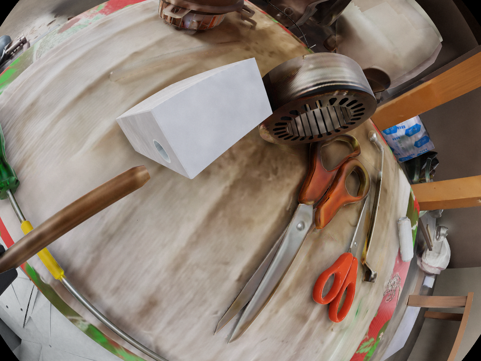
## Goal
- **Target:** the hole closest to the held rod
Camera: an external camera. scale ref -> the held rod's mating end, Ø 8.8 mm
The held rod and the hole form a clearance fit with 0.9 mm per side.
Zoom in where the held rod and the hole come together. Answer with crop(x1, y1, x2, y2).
crop(90, 120, 210, 240)
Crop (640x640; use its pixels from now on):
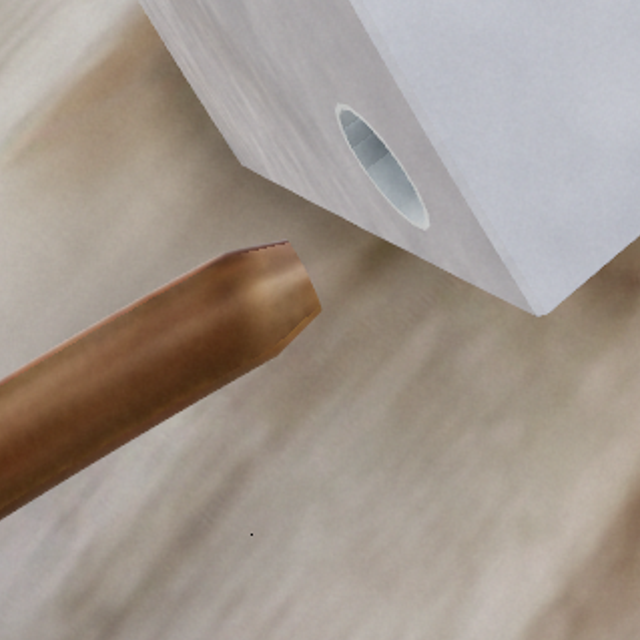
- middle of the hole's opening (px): (381, 167)
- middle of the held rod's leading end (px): (303, 276)
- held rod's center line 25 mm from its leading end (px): (24, 434)
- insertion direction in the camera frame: [0.65, -0.63, 0.42]
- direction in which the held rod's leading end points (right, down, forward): [0.74, -0.47, 0.49]
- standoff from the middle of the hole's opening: 9 mm
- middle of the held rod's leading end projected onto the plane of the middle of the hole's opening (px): (395, 201)
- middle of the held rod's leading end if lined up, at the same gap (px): (284, 243)
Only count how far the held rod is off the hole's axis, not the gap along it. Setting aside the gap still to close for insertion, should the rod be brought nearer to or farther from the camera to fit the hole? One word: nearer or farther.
nearer
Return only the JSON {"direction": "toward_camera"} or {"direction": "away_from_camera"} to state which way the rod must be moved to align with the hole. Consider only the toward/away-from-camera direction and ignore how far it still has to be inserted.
{"direction": "toward_camera"}
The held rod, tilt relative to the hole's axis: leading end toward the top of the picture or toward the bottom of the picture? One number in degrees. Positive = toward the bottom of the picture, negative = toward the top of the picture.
11.4
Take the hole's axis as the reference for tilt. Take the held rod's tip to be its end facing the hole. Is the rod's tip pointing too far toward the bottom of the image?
Yes
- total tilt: 11.5°
